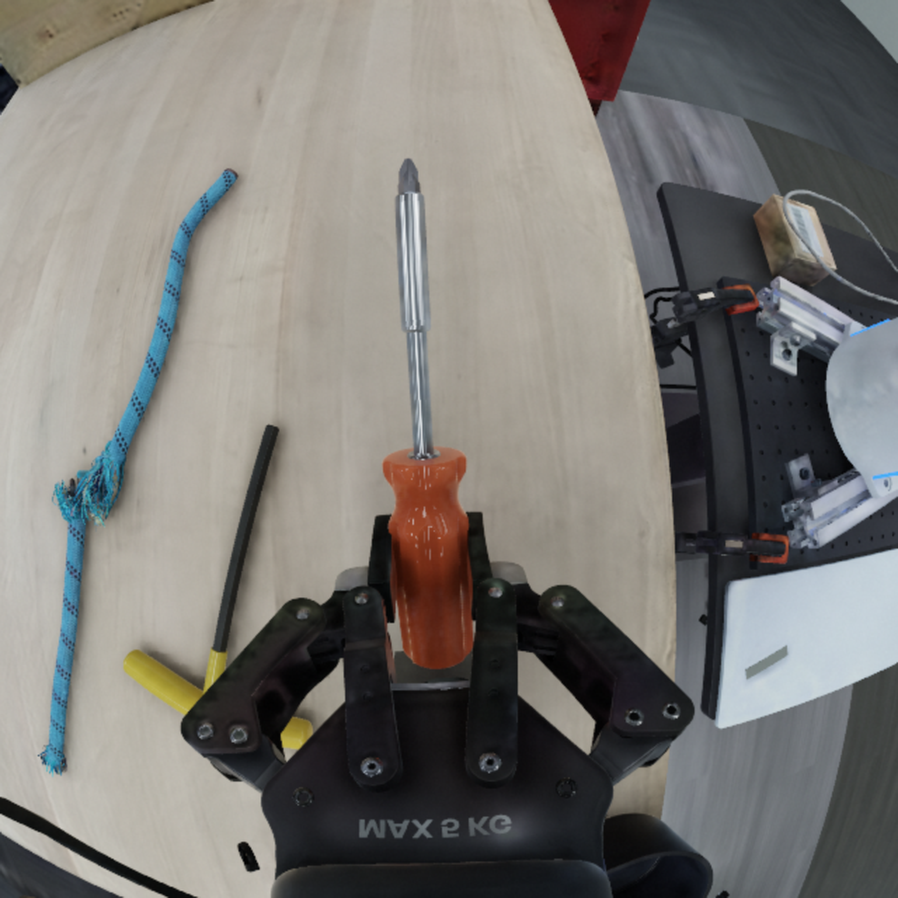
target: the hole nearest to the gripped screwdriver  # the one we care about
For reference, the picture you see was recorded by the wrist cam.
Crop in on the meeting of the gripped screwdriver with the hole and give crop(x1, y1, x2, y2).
crop(200, 380, 670, 850)
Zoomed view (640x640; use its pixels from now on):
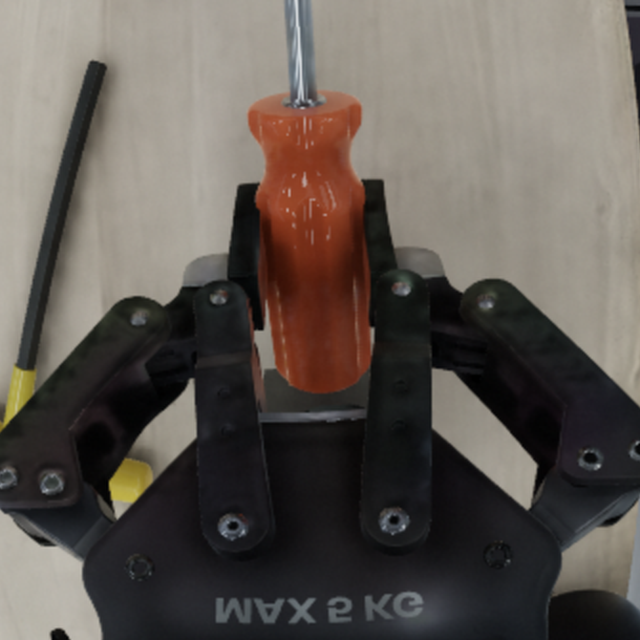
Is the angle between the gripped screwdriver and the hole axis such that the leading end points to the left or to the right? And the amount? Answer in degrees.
Left, 1°
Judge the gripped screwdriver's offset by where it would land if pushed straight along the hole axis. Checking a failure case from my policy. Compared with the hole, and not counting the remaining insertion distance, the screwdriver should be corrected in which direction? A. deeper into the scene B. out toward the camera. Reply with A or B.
B
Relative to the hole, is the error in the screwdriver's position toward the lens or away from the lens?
Away from the lens
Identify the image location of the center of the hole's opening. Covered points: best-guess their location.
(335, 437)
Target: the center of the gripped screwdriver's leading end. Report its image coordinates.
(324, 369)
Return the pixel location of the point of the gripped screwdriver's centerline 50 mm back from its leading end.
(312, 227)
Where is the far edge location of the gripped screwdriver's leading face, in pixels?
(321, 344)
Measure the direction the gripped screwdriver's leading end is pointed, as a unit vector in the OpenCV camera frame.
[0.05, 0.97, 0.24]
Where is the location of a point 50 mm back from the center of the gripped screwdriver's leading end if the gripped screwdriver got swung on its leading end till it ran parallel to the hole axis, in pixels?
(309, 227)
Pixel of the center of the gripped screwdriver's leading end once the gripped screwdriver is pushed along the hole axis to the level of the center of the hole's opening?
(326, 394)
